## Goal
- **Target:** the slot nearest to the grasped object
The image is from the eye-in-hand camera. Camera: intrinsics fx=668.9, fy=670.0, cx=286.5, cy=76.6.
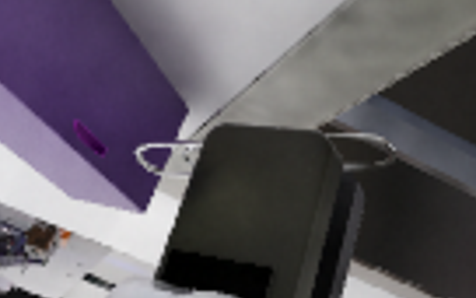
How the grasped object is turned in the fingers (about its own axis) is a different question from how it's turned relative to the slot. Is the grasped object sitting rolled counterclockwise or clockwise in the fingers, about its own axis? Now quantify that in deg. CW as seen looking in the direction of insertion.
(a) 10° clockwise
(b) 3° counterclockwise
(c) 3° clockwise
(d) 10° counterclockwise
a
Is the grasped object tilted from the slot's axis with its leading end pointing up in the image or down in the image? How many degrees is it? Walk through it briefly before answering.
Leading end at (138,160)
30 mm back along its center line: (294,157)
If it were straight, that would be at (292,189)
The difference has a component of 32.2 px up in the image
At about 6.16 px/mm, that's 32.2 / 6.16 = 5.2 mm
Its back end leans asin(5.2 / 30) = 10° that way, so its leading end points down in the image
Answer: Down, 10°
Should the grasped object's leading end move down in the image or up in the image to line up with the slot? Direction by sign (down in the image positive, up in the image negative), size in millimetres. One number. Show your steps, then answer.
Leading end at (138,160), slot at (90,140)
Gap along the axis ≈ 11.2 mm
Pushed straight in, it lands at (88,150)
Its miss has a component of 11.0 px down in the image
Scale that way ≈ 5.44 px/mm
Offset = 11.0 / 5.44 = 2.0 mm
Answer: -2.0
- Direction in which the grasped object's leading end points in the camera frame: [-0.93, 0.06, 0.35]
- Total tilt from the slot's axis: 10°
